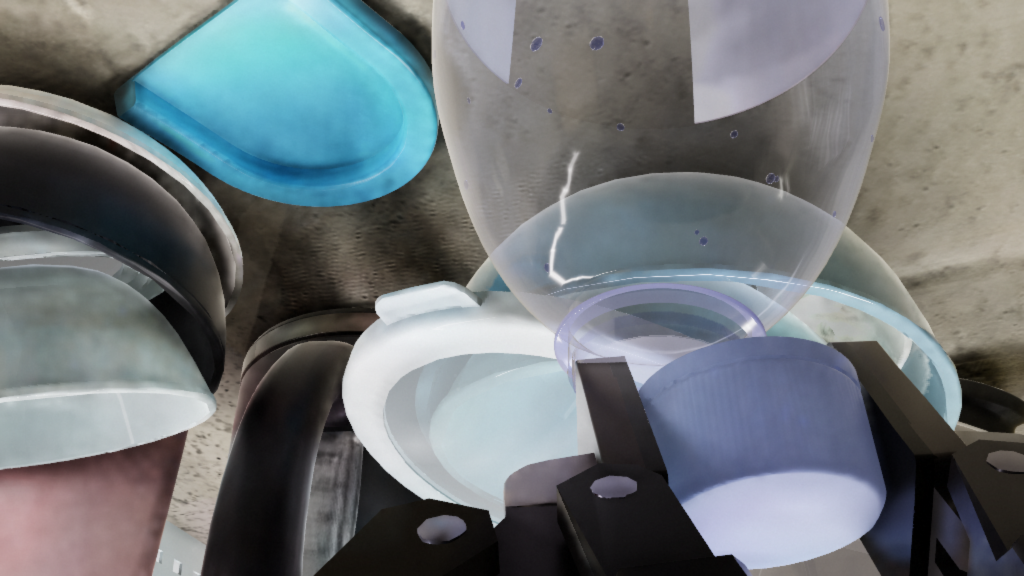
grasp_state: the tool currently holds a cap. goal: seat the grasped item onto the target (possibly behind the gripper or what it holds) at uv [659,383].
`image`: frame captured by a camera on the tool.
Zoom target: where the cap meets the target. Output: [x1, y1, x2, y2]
[464, 16, 1024, 576]
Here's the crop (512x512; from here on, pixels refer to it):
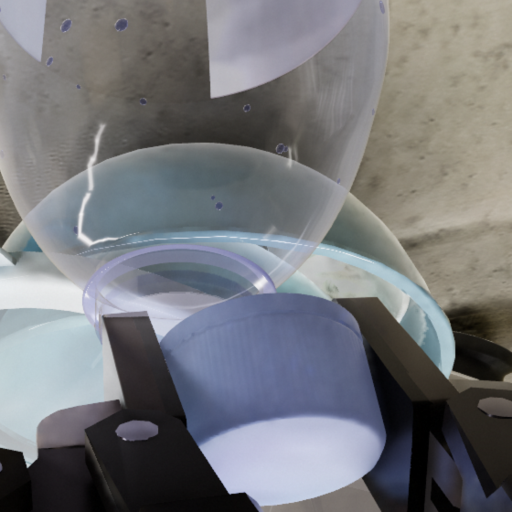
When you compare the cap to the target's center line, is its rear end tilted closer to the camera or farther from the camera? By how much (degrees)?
0°
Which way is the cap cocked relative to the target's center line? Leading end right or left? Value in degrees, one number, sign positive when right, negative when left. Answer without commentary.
-7
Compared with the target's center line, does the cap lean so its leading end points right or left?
left
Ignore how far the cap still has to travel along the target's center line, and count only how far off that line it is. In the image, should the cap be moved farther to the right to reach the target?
No
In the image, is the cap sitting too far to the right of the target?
Yes
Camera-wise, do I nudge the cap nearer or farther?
farther
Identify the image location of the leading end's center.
[255, 349]
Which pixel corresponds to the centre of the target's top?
[178, 336]
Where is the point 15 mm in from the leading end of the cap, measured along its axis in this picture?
[274, 442]
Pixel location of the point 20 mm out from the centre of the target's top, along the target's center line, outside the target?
[180, 455]
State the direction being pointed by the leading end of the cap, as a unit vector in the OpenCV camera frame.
[-0.06, -0.80, 0.60]
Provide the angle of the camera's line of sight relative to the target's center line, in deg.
59°
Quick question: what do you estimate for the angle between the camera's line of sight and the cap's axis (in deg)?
60°
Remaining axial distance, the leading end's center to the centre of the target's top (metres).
0.0057 m
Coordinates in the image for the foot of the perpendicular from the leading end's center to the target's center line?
[179, 368]
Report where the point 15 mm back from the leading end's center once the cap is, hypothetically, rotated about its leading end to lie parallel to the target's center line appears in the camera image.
[261, 443]
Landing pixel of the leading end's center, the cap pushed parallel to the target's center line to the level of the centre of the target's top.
[253, 316]
